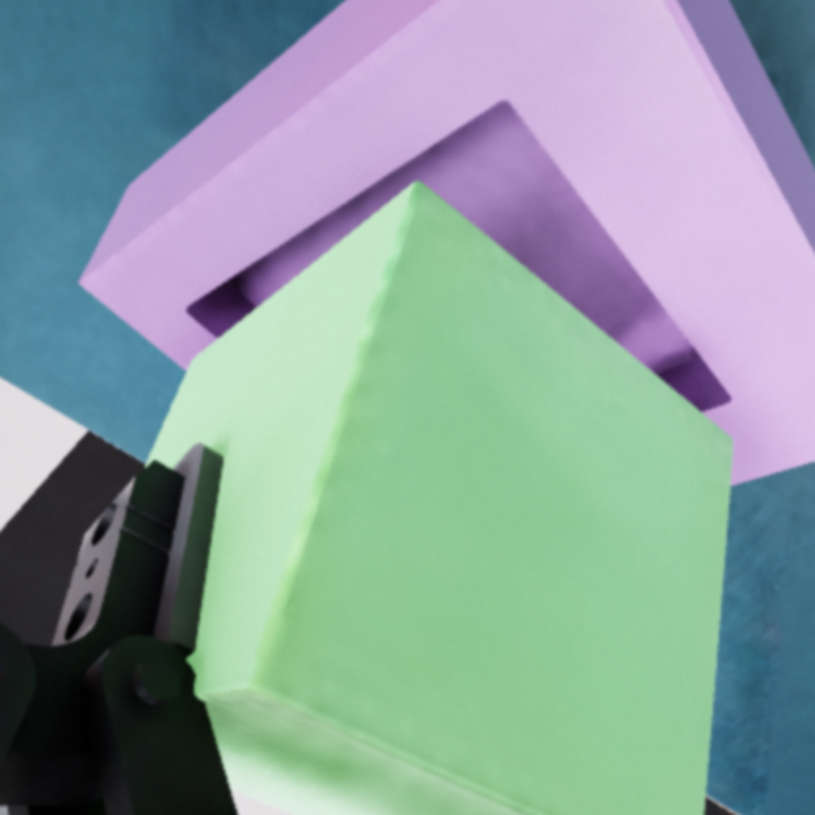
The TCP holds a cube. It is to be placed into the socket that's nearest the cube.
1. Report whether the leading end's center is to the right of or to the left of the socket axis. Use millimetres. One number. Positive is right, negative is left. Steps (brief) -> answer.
Leading end at (443, 394), socket at (453, 354)
Gap along the axis ≈ 10.1 mm
Pushed straight in, it lands at (450, 353)
Its miss has a component of 3.0 px left
Scale that way ≈ 5.56 px/mm
Offset = 3.0 / 5.56 = 0.5 mm
Answer: -0.5
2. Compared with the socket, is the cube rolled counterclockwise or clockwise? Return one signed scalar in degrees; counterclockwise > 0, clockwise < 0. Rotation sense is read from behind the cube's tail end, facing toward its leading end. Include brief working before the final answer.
Across its leading end, its midline runs from (284, 281) to (574, 488)
Matched to the socket, that would run from (307, 267) to (549, 493)
So it's rolled about 10° counterclockwise
Answer: +10
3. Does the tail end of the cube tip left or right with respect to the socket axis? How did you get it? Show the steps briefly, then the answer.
Leading end at (443, 394)
50 mm back along its center line: (363, 660)
If it were straight, that would be at (397, 648)
The difference has a component of 32.1 px left
At about 6.75 px/mm, that's 32.1 / 6.75 = 4.8 mm
Its tail end leans asin(4.8 / 50) = 6° that way, so its leading end points right
Answer: left
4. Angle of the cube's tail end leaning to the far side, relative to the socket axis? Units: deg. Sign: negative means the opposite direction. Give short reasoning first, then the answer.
If it were straight, the cube would be seen about 47° from end-on
It's seen about 56° from end-on
Its tail end leans 56 - 47 = 9° to the far side, so its leading end points to the near side
Answer: +9
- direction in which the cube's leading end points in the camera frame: [0.28, -0.87, 0.41]
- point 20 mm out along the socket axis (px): (438, 438)
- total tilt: 10°
